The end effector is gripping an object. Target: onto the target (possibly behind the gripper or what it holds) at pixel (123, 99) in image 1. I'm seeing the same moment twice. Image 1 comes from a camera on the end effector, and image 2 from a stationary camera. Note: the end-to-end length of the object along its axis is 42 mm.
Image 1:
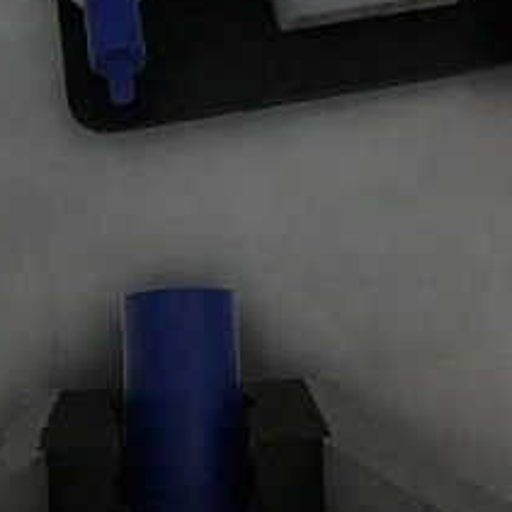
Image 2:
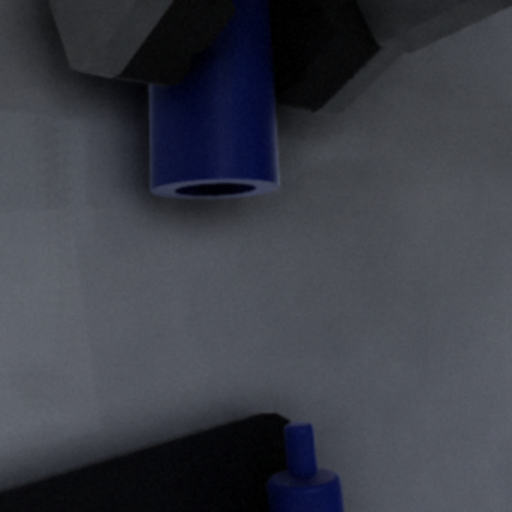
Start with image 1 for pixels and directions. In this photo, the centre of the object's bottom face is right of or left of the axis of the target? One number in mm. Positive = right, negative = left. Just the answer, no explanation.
+4.0
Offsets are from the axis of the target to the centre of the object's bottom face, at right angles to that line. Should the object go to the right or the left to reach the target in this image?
The left
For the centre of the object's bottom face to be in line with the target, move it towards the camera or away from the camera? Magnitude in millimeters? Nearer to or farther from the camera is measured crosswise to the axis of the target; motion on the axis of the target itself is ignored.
towards, 7.5 mm
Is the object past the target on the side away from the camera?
Yes
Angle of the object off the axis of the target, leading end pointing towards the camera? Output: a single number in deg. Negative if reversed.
+1.1
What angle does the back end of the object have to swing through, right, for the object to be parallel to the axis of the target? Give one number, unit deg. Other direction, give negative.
+7.3
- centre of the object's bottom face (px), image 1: [178, 296]
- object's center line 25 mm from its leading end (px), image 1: [186, 472]
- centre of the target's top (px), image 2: [298, 423]
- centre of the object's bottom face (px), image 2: [215, 189]
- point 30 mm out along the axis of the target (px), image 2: [273, 219]
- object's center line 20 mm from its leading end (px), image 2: [210, 53]
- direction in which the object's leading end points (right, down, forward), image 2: [0.04, 1.00, 0.00]
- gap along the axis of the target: 35.4 mm
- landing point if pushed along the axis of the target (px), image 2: [244, 425]
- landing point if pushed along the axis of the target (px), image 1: [146, 114]
